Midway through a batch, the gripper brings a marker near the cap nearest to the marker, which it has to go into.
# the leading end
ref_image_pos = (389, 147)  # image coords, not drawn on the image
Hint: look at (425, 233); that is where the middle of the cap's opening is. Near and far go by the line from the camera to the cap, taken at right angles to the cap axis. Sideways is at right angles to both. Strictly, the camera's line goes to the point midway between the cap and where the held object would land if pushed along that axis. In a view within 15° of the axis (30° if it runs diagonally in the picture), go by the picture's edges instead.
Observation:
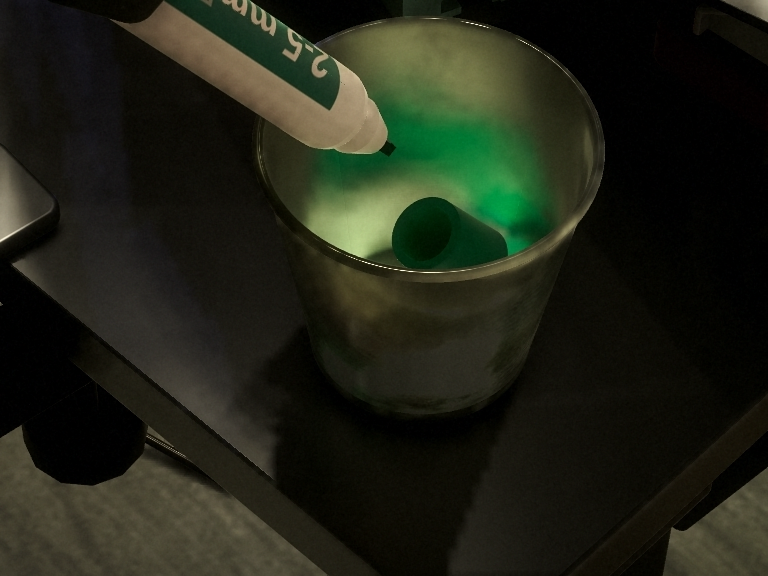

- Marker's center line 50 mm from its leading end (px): (242, 50)
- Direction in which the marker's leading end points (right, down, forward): [0.54, 0.32, 0.78]
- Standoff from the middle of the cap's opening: 29.0 mm
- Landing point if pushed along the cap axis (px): (455, 197)
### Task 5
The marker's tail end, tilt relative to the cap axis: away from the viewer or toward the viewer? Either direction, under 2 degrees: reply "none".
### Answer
Away
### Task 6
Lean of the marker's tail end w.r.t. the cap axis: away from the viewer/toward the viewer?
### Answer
Away
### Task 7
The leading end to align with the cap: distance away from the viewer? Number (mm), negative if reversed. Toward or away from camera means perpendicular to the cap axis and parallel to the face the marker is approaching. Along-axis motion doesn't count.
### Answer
1.0
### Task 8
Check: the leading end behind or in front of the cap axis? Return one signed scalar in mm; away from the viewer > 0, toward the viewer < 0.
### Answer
-1.0
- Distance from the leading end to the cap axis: 9.8 mm
